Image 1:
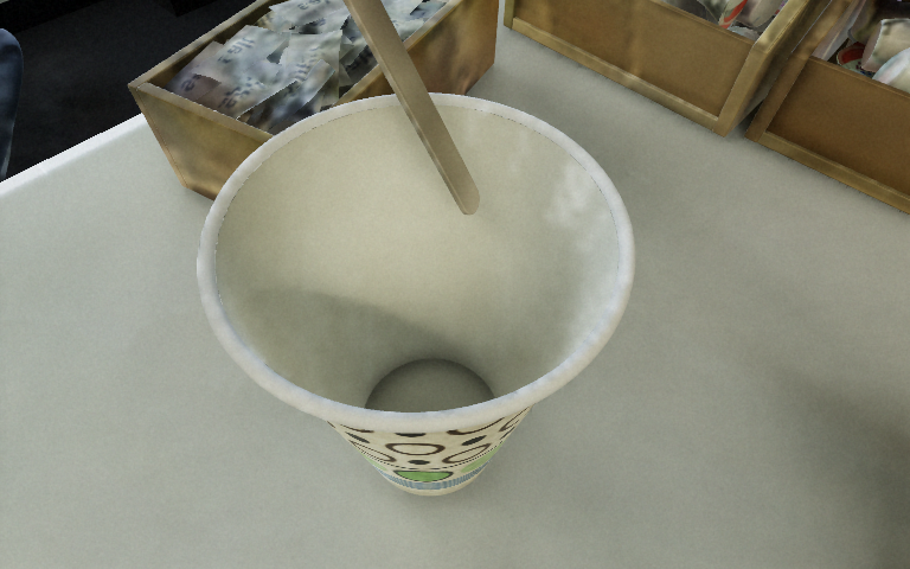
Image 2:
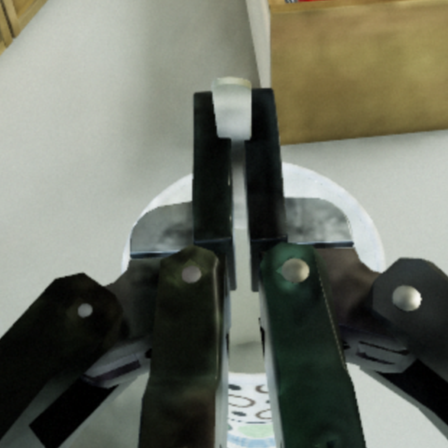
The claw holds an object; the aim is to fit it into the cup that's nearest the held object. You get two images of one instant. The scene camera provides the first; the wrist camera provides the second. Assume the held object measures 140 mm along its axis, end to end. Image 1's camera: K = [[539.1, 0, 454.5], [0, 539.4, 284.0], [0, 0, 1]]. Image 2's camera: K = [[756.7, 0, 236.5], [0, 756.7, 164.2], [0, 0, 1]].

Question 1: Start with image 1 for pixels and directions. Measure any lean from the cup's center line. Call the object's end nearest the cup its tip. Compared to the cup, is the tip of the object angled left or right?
Right.

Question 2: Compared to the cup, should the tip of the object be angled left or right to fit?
Left.

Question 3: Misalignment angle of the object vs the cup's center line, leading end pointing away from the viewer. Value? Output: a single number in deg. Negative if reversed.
-9

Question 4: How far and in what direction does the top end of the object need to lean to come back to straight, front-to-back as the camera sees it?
9° toward the camera

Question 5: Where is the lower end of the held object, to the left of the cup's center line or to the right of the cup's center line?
right

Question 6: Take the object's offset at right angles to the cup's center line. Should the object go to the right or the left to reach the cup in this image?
The left

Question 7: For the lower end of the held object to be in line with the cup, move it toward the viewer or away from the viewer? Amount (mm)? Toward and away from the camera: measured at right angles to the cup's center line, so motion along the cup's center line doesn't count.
toward, 0.2 mm
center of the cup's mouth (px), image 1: (419, 220)
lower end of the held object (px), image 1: (474, 210)
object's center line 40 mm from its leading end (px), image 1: (371, 17)
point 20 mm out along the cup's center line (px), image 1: (414, 141)
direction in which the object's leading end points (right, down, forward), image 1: [0.41, 0.64, 0.65]
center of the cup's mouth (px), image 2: (252, 257)
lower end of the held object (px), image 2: (239, 227)
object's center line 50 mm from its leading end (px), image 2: (237, 196)
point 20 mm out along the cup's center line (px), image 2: (251, 221)
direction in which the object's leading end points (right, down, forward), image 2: [0.01, 0.24, 0.97]
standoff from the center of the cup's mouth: 2.7 mm
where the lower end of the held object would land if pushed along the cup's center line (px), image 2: (239, 231)
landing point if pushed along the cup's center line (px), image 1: (474, 219)
